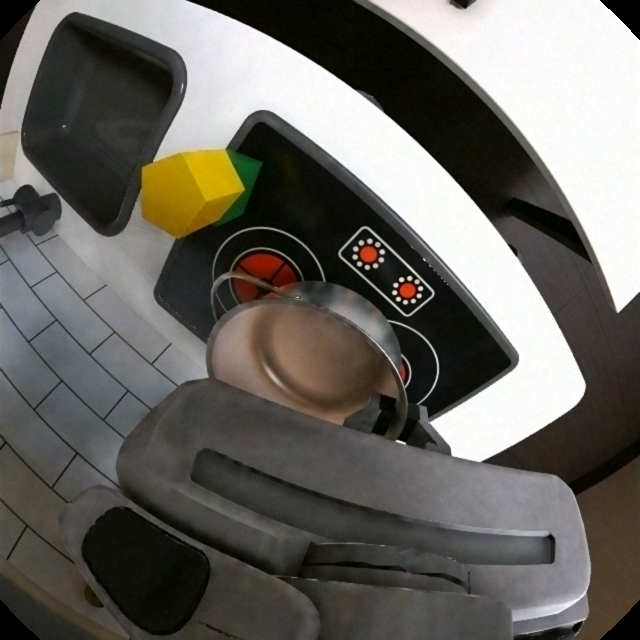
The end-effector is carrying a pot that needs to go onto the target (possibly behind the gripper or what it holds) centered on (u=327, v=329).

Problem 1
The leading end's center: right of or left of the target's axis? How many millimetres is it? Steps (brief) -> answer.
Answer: Leading end at [324, 350], target at [327, 329]
Gap along the axis ≈ 24.1 mm
Pushed straight on, it lands at [330, 331]
Its miss has a component of 2.4 px right
Scale that way ≈ 1.32 px/mm
Offset = 2.4 / 1.32 = 1.8 mm
Answer: right, 1.8 mm
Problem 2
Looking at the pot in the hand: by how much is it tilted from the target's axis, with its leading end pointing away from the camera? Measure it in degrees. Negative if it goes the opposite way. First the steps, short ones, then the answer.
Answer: Leading end at [324, 350]
50 mm back along its center line: [297, 397]
If it were straight, that would be at [308, 402]
The difference has a component of 1.7 px towards the camera
At about 1.16 px/mm, that's 1.7 / 1.16 = 1.5 mm
Its rear end leans asin(1.5 / 50) = 2° that way, so its leading end points away from the camera
Answer: 2
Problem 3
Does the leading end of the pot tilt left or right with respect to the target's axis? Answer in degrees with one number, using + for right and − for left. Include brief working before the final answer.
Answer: Leading end at [324, 350]
50 mm back along its center line: [297, 397]
If it were straight, that would be at [308, 402]
The difference has a component of 11.8 px left
At about 1.79 px/mm, that's 11.8 / 1.79 = 6.6 mm
Its rear end leans asin(6.6 / 50) = 8° that way, so its leading end points right
Answer: 8
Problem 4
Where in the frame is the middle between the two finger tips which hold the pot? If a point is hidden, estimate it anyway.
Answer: [395, 406]
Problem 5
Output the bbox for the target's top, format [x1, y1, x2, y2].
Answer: [157, 118, 513, 450]
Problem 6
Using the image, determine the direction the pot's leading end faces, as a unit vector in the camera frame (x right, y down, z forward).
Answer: [0.31, -0.45, 0.84]
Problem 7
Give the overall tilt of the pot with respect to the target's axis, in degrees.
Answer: 8°
